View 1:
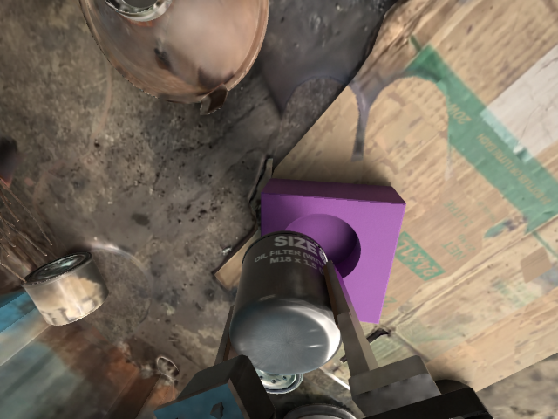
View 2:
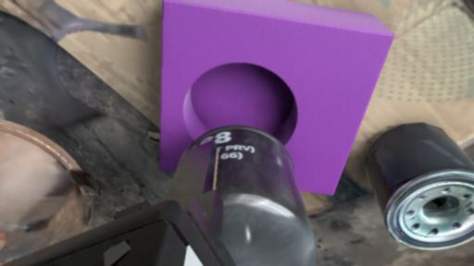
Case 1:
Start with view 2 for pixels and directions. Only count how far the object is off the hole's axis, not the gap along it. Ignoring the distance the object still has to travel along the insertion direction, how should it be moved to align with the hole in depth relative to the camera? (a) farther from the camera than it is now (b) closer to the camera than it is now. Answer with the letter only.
b
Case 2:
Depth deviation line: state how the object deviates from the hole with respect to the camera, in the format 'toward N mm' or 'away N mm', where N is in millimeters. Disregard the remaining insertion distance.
away 27 mm
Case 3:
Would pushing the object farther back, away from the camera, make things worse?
Yes
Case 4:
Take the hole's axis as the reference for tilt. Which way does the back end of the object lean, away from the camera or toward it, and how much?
Toward the camera, 8 degrees.
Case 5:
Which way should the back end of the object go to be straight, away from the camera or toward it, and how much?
Away from the camera, 8 degrees.
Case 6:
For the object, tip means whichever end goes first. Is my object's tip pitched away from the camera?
Yes.
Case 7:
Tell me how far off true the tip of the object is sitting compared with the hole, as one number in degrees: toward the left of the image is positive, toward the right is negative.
3°
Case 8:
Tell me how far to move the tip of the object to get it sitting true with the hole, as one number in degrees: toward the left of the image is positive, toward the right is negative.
-3°
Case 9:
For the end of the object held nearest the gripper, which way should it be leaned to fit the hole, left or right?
left
